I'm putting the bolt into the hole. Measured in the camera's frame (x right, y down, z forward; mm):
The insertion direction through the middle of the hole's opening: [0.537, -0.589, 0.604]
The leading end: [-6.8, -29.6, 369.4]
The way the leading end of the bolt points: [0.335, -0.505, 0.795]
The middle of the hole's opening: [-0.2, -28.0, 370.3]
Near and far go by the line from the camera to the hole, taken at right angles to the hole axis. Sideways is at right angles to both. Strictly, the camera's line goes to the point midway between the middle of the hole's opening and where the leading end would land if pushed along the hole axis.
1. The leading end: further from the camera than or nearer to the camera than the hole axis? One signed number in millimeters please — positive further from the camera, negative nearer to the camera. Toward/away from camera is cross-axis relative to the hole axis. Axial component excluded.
1.8
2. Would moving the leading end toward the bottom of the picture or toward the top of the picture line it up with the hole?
down
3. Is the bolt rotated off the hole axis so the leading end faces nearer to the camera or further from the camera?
further
